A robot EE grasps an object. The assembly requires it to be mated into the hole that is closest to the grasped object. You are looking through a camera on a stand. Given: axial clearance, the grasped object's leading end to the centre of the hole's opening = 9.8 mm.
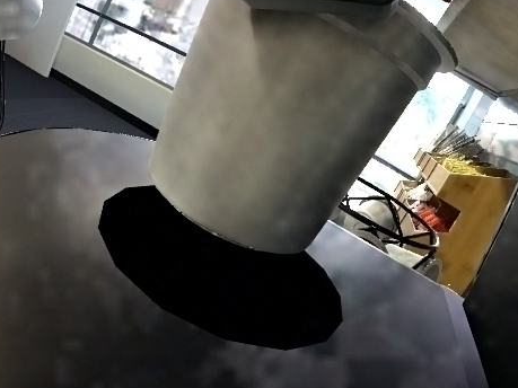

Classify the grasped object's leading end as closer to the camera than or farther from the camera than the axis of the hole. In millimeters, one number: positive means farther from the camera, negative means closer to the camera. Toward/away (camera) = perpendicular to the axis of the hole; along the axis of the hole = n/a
-0.8
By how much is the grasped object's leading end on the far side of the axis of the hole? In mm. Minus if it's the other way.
-0.8
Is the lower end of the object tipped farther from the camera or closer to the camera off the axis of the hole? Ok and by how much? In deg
closer, 1°
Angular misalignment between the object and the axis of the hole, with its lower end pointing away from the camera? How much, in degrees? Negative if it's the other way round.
-1
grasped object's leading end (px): x=227, y=207
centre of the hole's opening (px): x=226, y=253
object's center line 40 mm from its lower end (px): x=323, y=26
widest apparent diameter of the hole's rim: 263 px
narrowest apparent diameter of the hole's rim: 125 px
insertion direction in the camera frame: [-0.47, 0.84, 0.29]
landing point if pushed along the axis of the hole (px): x=208, y=246
